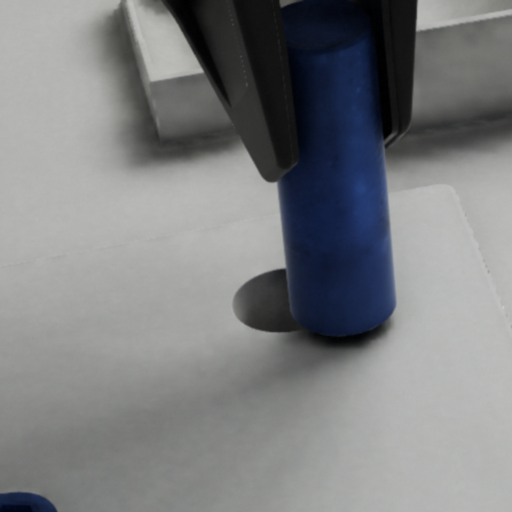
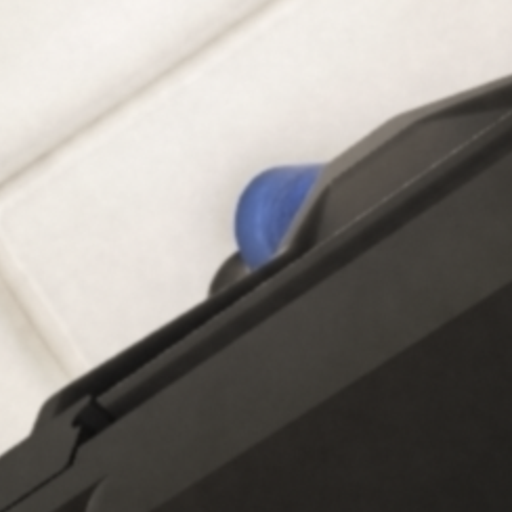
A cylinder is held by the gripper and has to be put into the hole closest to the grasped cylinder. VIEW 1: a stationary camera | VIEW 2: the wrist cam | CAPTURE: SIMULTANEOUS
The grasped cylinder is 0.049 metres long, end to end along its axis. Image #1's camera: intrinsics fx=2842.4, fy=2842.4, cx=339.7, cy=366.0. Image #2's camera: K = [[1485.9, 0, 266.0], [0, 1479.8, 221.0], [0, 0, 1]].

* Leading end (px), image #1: (343, 307)
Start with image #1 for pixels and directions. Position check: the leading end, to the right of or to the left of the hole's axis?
Right
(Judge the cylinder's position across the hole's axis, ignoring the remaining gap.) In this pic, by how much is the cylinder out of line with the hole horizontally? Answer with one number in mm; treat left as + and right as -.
-8.4 mm
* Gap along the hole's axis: 1.8 mm
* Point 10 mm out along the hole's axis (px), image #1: (278, 244)
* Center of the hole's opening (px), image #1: (286, 299)
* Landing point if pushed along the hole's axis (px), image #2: (278, 225)
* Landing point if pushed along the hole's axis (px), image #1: (344, 317)
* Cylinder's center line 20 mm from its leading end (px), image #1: (333, 196)
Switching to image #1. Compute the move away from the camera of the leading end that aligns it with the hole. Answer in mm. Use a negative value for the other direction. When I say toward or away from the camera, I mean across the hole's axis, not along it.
6.8
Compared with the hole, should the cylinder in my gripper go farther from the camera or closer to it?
It should go farther from the camera.
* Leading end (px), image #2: (284, 226)
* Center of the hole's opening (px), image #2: (265, 305)
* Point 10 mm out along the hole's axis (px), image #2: (298, 311)
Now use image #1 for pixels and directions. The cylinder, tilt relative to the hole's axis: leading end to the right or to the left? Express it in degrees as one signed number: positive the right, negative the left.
-1.3
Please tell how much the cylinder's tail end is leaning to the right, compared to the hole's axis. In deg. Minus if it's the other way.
1.3
